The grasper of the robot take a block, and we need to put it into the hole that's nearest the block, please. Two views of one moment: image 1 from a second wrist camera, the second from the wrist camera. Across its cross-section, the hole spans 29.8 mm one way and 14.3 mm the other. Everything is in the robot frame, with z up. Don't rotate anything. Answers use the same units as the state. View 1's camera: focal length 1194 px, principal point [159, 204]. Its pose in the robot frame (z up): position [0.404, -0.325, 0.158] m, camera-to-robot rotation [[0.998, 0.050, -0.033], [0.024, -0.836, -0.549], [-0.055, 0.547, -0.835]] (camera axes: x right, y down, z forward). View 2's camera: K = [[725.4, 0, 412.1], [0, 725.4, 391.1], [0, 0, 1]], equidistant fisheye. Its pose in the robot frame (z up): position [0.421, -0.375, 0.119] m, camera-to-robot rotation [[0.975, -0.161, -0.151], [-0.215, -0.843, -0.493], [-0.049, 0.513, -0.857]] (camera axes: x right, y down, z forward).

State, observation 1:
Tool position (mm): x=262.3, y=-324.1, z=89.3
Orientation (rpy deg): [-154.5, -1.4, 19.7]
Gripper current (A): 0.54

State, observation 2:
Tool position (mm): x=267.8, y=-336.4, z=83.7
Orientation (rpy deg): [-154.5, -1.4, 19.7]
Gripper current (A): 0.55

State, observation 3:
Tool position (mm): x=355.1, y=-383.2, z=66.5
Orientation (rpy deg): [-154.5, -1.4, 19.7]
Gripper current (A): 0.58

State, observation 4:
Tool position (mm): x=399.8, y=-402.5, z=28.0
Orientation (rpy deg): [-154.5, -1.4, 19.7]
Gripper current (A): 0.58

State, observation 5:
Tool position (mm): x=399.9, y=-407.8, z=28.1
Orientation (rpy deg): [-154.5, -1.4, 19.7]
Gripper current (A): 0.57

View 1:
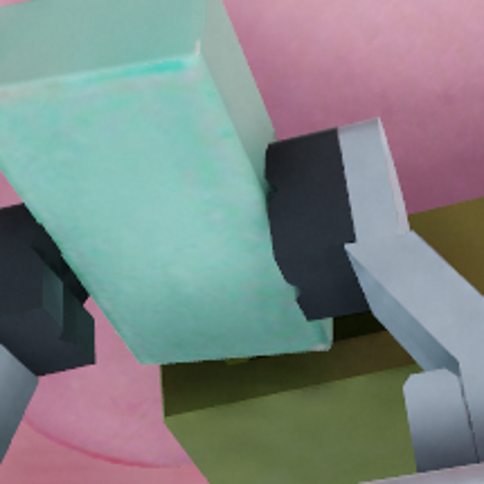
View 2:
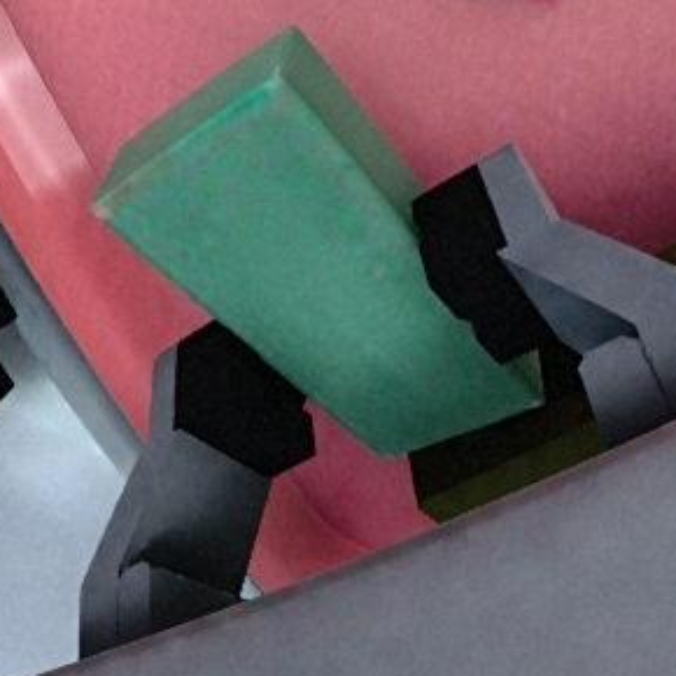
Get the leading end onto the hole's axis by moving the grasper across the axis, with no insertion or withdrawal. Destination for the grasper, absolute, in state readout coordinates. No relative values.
x=409.6, y=-402.6, z=24.0
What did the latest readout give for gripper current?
0.57 A
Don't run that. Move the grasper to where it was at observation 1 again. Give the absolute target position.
x=262.3, y=-324.1, z=89.3
